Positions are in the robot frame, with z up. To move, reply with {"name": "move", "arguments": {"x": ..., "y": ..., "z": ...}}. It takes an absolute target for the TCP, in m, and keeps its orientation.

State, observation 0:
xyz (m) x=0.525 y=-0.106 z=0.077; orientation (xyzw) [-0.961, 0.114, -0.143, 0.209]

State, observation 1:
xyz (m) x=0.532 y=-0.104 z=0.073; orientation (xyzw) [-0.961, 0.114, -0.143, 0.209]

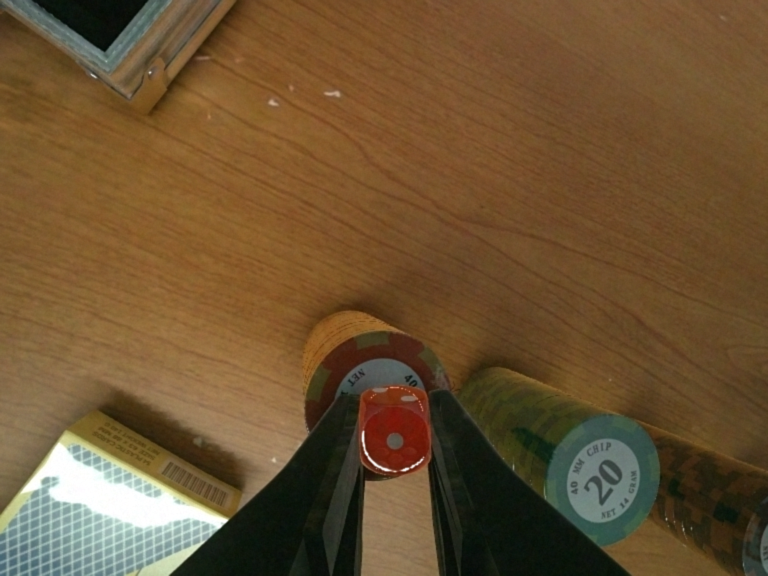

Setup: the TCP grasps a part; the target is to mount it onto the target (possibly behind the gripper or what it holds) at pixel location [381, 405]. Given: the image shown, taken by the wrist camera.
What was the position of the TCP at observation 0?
x=0.525 y=-0.106 z=0.077
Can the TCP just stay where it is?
{"name": "move", "arguments": {"x": 0.532, "y": -0.104, "z": 0.073}}
